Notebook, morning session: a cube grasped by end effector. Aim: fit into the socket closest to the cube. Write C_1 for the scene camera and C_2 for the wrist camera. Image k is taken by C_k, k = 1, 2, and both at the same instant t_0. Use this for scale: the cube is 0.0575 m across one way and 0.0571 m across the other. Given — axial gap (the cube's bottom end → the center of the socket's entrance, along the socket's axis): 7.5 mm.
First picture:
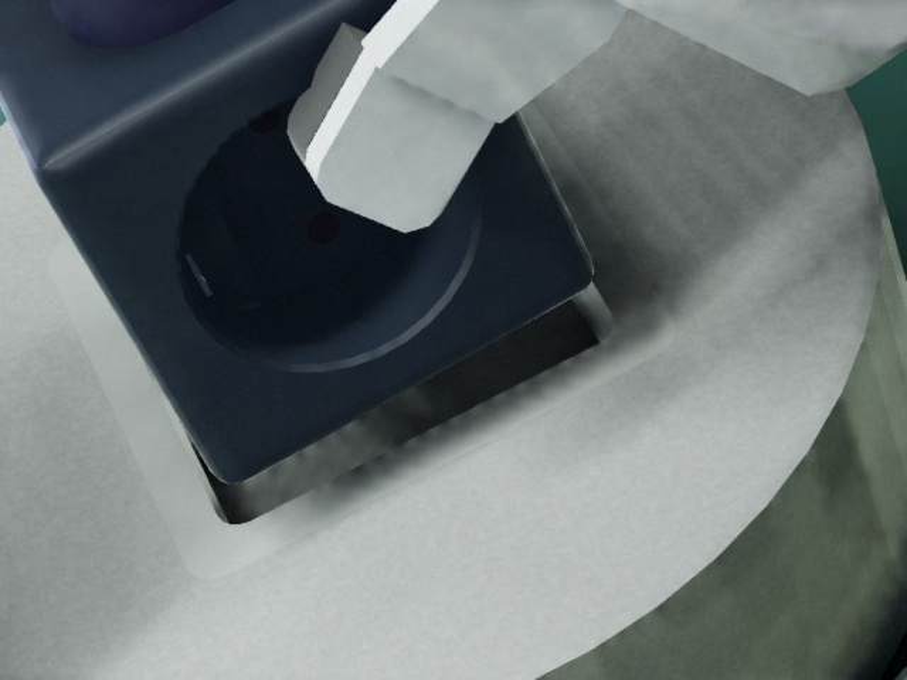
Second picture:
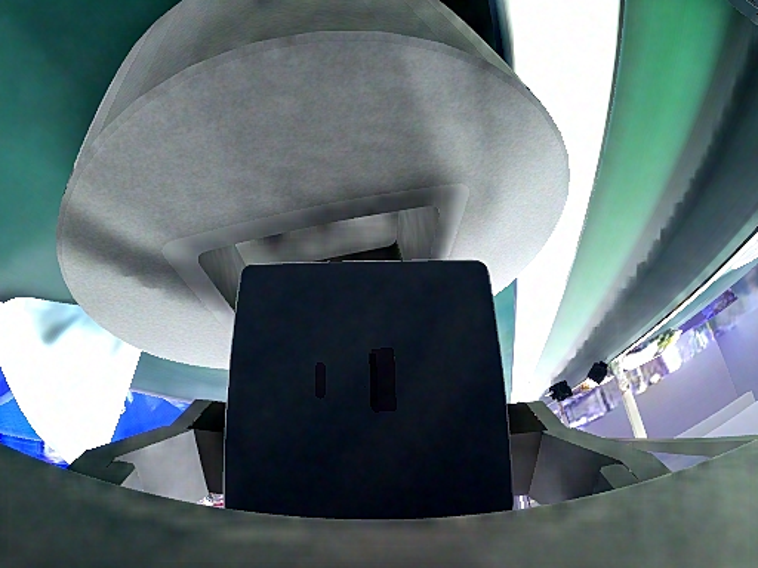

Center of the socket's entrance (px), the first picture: (349, 293)
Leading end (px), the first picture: (359, 298)
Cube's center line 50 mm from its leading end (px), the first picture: (204, 13)
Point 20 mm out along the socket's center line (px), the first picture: (306, 199)
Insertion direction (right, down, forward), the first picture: [0.27, 0.63, 0.73]
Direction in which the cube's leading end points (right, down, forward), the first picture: [0.39, 0.73, 0.56]
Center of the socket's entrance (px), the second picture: (329, 287)
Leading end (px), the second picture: (365, 302)
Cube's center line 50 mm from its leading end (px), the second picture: (369, 483)
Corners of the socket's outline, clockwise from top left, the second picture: (191, 253), (442, 202), (416, 308), (258, 342)
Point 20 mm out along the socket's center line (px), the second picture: (342, 350)
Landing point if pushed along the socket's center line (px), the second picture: (360, 280)
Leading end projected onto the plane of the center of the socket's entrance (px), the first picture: (375, 333)
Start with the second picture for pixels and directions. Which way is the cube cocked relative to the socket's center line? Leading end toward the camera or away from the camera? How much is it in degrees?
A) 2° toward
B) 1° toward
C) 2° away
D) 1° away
A
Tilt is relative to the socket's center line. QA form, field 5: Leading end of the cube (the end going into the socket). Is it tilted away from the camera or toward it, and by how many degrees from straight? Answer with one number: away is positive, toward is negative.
-2°
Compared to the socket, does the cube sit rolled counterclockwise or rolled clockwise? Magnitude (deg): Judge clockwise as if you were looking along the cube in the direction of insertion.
Counterclockwise, 1°
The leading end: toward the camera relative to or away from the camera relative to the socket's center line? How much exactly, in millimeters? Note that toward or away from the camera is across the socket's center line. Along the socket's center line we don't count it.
0.0 mm
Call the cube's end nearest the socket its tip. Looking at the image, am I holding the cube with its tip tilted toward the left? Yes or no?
No
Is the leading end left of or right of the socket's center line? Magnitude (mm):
Right, 9.4 mm
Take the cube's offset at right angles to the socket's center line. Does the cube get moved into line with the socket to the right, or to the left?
left
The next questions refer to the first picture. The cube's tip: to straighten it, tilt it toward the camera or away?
Away, by 12°.
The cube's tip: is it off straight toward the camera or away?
Toward, by 12°.
